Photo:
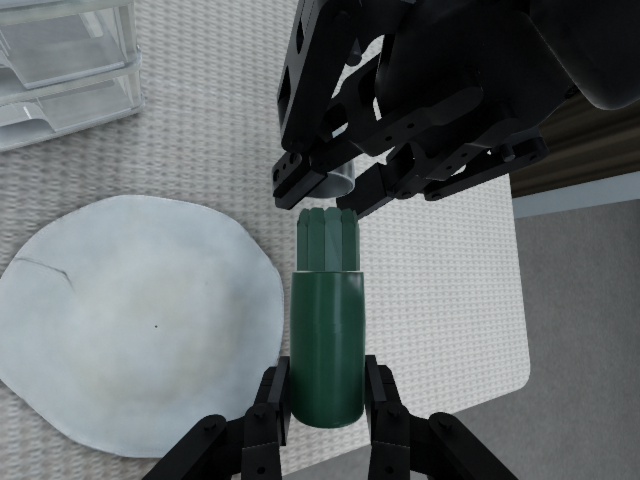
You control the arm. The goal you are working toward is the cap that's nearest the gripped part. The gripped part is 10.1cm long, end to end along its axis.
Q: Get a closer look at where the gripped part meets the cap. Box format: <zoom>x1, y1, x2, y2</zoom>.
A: <zoom>110, 70, 500, 460</zoom>
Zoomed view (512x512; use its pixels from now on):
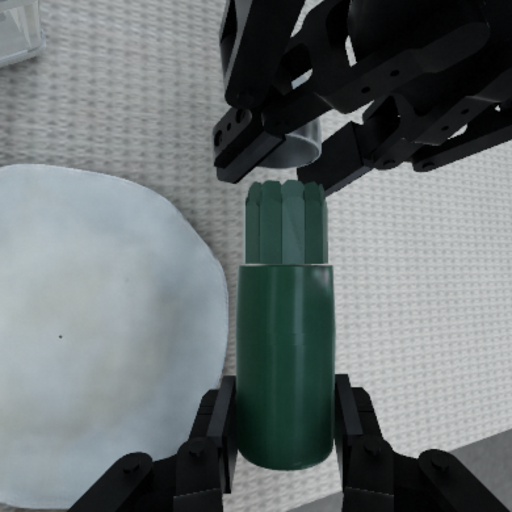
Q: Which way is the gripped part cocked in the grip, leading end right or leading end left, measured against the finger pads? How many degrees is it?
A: right, 2°
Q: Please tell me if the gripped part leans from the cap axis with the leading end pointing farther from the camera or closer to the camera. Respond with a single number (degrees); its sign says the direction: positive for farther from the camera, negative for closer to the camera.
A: -10
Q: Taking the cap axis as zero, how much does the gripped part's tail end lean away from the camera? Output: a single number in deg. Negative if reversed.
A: +10
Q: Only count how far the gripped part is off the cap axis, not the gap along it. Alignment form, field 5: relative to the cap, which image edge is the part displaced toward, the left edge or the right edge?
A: Right edge
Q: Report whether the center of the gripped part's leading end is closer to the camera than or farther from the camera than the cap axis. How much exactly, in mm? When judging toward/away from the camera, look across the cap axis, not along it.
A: closer, 13.1 mm
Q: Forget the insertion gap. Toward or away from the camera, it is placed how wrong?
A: Too much toward the camera
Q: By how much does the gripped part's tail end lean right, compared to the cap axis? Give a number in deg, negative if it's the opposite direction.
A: +1
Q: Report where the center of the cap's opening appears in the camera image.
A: (277, 153)
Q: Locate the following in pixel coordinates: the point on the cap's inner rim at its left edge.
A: (237, 152)
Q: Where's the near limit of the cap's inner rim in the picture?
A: (276, 135)
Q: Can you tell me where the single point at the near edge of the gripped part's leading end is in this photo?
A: (285, 178)
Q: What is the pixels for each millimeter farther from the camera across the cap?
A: 0.9
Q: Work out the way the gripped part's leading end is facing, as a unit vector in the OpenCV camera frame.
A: [0.00, -1.00, 0.08]
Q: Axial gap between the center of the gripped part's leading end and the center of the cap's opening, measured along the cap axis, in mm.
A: 19.4 mm
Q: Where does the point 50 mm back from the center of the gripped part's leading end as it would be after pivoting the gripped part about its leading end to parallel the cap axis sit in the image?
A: (284, 314)
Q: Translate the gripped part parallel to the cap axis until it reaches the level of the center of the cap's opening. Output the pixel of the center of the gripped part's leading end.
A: (285, 140)
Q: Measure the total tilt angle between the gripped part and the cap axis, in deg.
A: 10°
